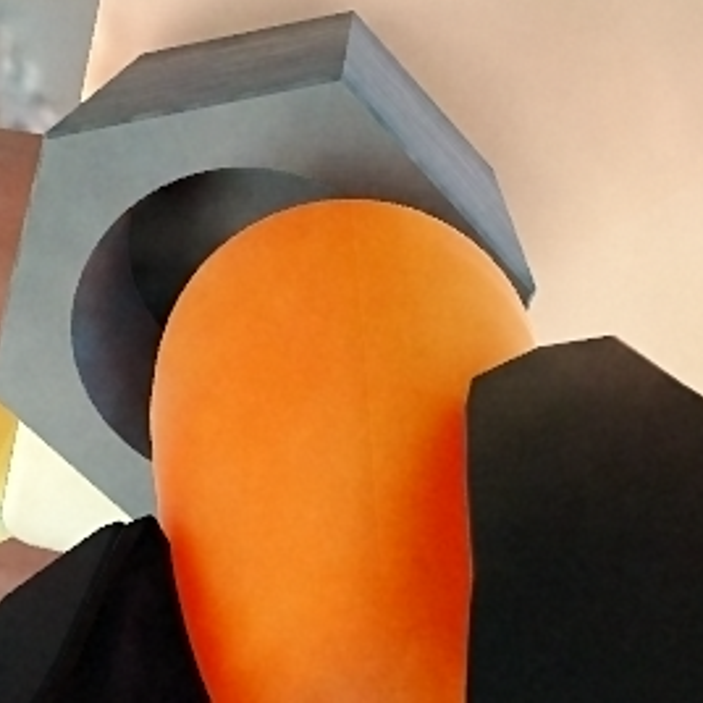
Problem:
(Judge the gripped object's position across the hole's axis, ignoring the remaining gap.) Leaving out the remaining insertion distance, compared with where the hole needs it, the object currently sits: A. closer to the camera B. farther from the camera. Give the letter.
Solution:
A

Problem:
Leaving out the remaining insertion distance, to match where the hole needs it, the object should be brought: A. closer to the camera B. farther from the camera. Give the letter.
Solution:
B

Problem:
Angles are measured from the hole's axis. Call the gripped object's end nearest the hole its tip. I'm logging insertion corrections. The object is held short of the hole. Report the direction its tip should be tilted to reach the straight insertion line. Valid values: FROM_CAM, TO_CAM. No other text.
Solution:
FROM_CAM

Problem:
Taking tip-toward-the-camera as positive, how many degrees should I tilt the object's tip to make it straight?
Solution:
-4 degrees

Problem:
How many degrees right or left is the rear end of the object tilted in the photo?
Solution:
5° right.

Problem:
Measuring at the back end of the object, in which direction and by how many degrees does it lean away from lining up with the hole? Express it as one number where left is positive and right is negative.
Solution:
-5°

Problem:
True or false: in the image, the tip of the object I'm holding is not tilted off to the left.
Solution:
False

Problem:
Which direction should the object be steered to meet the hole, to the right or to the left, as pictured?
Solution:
It should be steered to the left.
